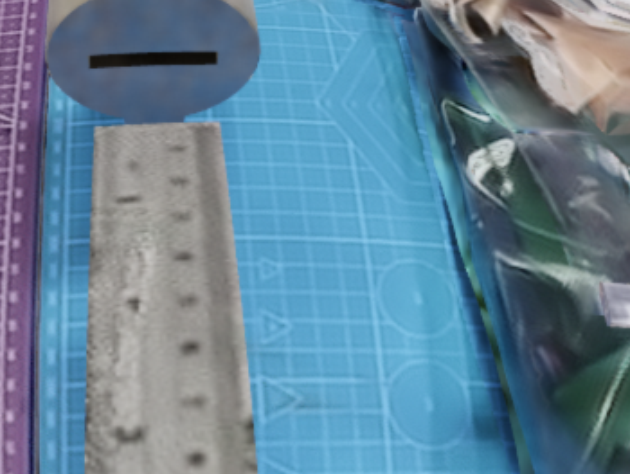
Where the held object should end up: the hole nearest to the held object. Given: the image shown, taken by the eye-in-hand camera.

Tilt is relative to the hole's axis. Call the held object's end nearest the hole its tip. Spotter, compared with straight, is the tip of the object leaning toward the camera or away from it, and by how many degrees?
Away from the camera, 13.2°
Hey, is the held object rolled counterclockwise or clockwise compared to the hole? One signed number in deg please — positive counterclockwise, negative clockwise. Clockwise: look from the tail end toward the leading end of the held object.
1.2
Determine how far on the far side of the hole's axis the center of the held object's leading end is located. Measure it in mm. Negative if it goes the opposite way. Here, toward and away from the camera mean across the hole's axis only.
-4.1
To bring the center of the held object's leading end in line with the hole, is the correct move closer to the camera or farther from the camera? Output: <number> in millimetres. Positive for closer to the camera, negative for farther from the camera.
-4.1
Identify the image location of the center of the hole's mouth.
(153, 59)
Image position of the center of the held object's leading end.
(157, 125)
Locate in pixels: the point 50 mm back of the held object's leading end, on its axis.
(164, 311)
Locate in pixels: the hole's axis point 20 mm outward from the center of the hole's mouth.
(155, 123)
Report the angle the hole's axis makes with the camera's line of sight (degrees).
47.1°
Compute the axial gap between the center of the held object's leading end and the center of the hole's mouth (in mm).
23.8 mm
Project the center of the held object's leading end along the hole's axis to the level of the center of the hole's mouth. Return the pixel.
(153, 47)
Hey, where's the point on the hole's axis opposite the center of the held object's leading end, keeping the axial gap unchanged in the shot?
(156, 136)
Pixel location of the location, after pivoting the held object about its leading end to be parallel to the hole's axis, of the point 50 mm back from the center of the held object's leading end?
(166, 341)
